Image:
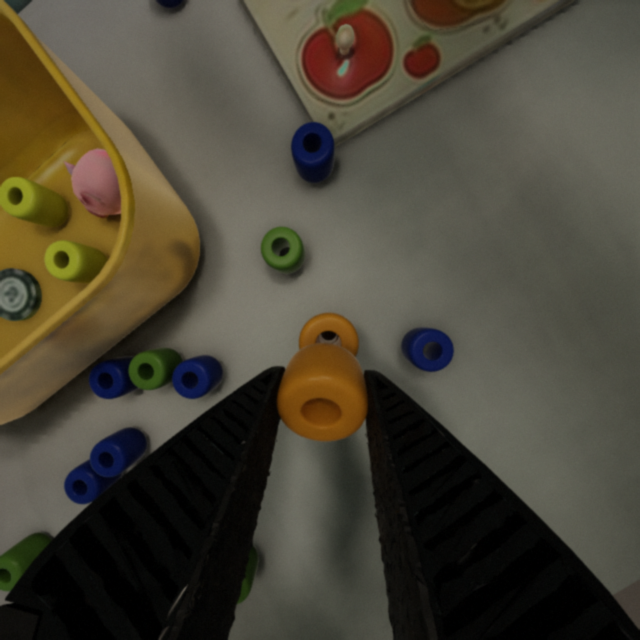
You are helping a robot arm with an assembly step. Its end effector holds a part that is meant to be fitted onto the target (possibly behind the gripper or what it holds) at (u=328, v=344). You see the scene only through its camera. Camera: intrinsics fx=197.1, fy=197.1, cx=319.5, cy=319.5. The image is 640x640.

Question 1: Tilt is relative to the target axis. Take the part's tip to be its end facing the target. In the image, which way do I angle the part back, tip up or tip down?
Tip down

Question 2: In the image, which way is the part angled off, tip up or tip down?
Tip up

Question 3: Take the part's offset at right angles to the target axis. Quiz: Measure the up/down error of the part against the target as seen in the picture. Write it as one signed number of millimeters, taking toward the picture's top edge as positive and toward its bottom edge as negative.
-8.1 mm

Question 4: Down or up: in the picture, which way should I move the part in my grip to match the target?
up

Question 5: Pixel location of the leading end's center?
(324, 371)

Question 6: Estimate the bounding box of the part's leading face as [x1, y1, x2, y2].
[289, 340, 360, 397]

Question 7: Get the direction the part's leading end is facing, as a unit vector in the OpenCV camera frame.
[0.07, -0.41, 0.91]

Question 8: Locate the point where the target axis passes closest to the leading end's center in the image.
(327, 349)

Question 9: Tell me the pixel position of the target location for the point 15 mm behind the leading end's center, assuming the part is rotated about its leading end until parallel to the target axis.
(322, 386)

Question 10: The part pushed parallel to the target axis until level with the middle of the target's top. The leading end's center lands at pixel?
(325, 362)
